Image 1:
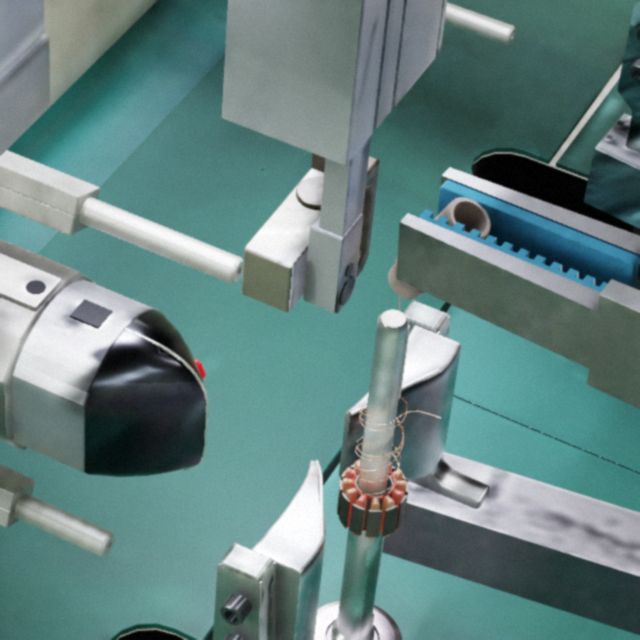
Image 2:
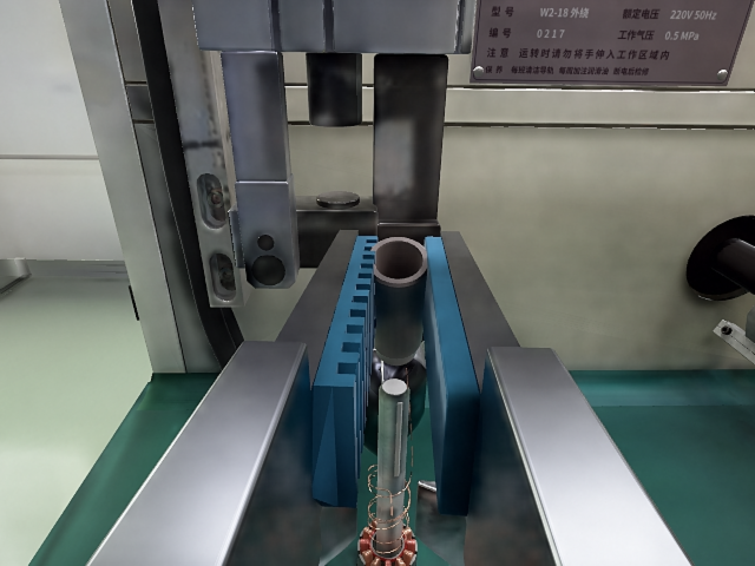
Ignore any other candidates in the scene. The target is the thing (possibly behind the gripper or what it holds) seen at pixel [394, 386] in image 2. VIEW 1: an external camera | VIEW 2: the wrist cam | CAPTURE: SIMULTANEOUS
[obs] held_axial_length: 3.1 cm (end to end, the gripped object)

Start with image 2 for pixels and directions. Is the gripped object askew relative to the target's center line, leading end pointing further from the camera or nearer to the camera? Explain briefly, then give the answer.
If it were straight, the gripped object would be seen about 56° from end-on
It's seen about 29° from end-on
Its back end leans 56 - 29 = 27° nearer to the camera, so its leading end points further from the camera
Answer: Further

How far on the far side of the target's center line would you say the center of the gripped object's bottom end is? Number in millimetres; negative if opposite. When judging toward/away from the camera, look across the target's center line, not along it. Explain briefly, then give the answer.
Image 2: leading end at (396, 346), target at (394, 386)
Image 1: leading end at (405, 282), target at (393, 318)
Let g be the gap along the axis, d the offset away from image 2's camera, and s the offset to the right in image 2
s ≈ 0.0 mm
In image 2 it looks 8.6 mm out along the axis: 0.78 g + 0.63 d = 8.6
In image 1 it looks 1.6 mm across the axis (right is positive): -0.9 d + 0.43 s = 1.6
Solving: g = 12.5 mm, d = -1.8 mm
Answer: -1.8

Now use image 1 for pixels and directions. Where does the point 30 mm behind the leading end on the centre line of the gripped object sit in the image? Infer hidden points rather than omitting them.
(469, 218)

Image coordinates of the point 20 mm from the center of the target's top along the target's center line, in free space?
(401, 255)

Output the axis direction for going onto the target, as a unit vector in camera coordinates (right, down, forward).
[-0.07, 0.72, 0.69]

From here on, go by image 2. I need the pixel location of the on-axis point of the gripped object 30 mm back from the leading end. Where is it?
(397, 261)

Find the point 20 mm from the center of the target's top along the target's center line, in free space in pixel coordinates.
(397, 313)

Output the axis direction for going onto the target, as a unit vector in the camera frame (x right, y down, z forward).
[-0.01, 0.89, 0.45]

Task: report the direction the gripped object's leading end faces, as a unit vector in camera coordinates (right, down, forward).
[0.02, 0.60, 0.80]

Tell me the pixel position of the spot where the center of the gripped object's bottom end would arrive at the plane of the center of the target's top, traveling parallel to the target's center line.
(394, 391)

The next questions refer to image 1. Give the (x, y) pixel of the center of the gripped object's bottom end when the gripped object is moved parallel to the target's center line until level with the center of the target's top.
(400, 321)
